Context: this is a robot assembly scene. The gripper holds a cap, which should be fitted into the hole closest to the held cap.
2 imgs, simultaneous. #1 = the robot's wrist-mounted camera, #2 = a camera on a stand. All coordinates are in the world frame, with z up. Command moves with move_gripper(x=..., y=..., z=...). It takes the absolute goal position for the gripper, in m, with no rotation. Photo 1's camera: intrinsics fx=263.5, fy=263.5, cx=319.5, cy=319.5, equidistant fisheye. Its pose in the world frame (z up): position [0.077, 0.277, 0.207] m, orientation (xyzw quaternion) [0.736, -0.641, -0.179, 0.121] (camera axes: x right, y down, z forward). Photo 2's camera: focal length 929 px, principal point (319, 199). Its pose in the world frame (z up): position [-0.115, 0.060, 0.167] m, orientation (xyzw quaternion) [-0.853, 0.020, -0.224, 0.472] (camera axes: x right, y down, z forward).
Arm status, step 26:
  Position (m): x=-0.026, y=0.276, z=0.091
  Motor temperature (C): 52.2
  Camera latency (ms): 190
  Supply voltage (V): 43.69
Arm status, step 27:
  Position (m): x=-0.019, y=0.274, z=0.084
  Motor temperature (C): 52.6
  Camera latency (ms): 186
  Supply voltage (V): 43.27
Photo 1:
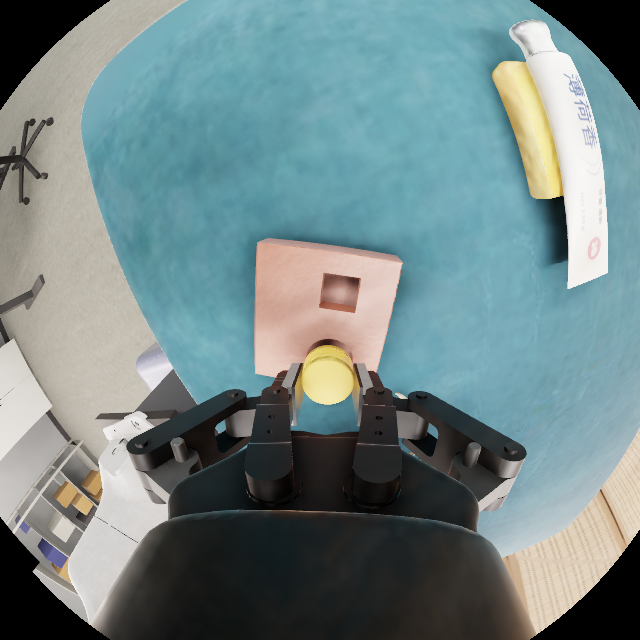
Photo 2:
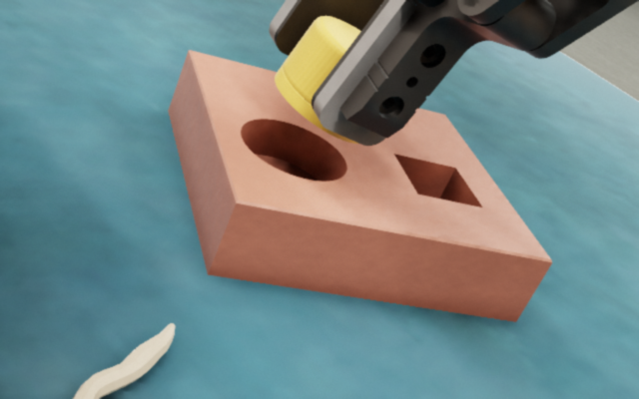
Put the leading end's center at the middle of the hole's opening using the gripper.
move_gripper(x=-0.022, y=0.274, z=0.070)

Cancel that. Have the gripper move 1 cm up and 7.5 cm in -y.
move_gripper(x=-0.019, y=0.199, z=0.094)

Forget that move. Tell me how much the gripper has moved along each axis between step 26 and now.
x=0.007, y=-0.002, z=-0.007
